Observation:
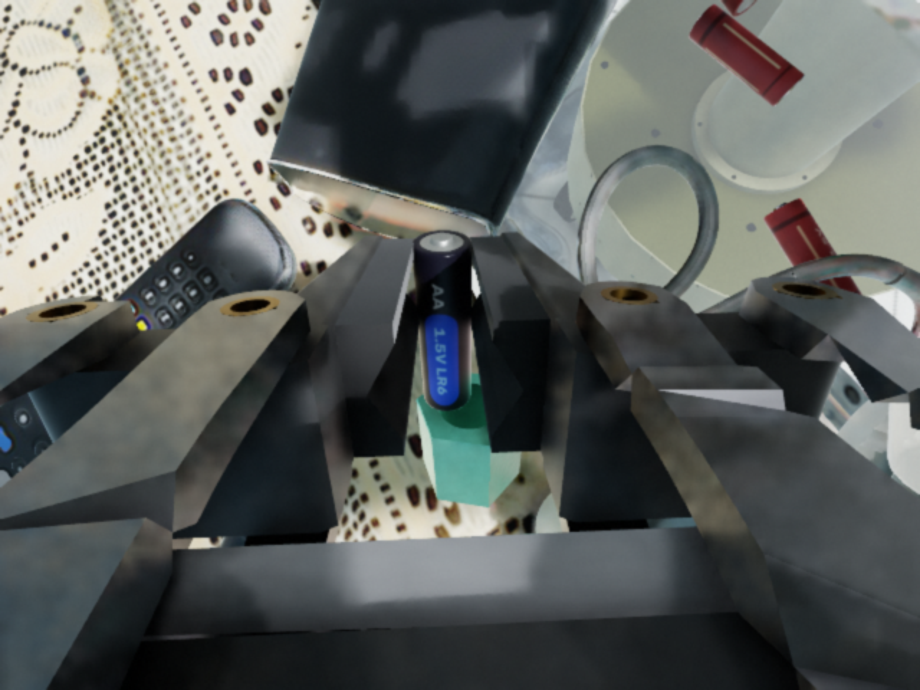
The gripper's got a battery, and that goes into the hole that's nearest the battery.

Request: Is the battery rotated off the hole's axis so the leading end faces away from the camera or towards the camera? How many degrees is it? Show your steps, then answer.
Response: If it were straight, the battery would be seen about 45° from end-on
It's seen about 46° from end-on
Its rear end leans 46 - 45 = 1° away from the camera, so its leading end points towards the camera
Final answer: Towards, 1°

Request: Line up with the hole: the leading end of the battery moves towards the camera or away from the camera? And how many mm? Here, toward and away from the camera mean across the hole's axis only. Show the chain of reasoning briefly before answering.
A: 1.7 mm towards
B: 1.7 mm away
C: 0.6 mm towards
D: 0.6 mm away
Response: Leading end at [447, 395], hole at [469, 405]
Gap along the axis ≈ 2.7 mm
Pushed straight in, it lands at [447, 401]
Its miss has a component of 4.2 px away from the camera
Scale that way ≈ 2.43 px/mm
Offset = 4.2 / 2.43 = 1.7 mm
Final answer: A
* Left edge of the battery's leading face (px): [423, 395]
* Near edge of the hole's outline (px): [471, 429]
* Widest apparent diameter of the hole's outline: 62 px
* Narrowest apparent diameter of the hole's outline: 45 px
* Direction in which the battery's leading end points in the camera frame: [0.01, 0.79, 0.61]
